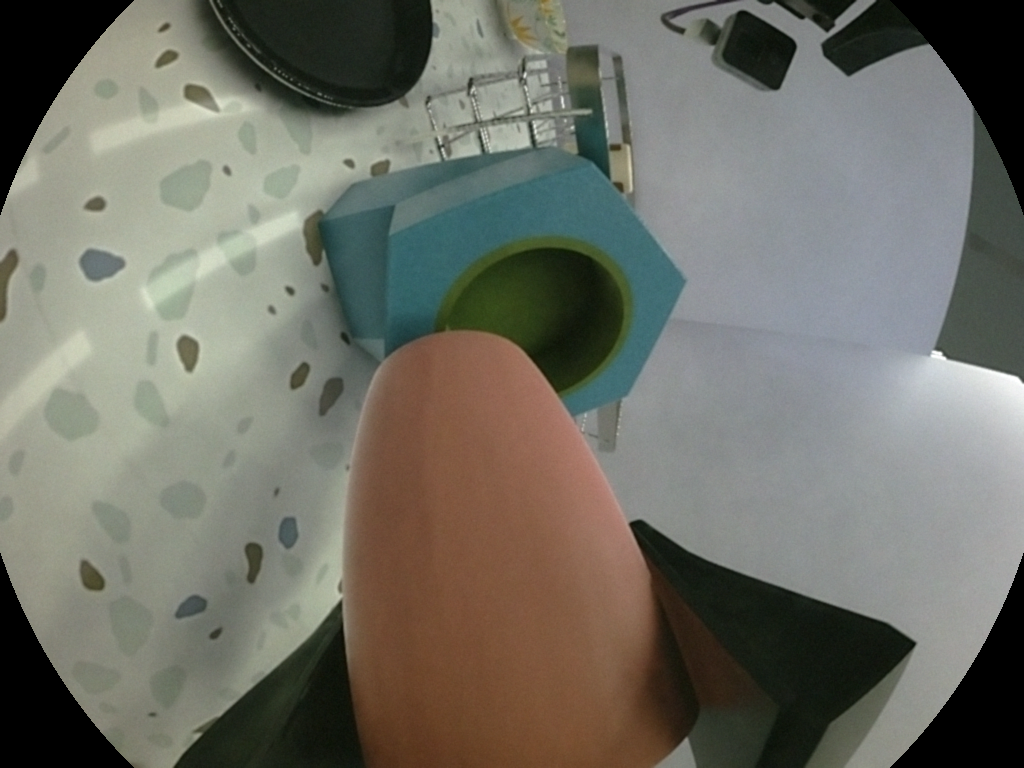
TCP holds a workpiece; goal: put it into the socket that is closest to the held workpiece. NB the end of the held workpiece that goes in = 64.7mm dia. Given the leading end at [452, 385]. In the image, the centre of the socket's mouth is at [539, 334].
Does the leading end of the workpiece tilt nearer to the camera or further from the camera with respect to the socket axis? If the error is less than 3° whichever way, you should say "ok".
Nearer

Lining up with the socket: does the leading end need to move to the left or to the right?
Right

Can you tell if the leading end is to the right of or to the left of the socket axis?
Left

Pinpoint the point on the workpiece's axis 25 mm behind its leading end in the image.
[464, 454]

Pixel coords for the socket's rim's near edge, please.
[523, 250]

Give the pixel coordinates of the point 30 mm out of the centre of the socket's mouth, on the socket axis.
[565, 393]

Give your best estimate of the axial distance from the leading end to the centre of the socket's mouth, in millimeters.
13.6

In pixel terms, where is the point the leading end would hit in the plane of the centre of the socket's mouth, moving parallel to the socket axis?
[448, 359]
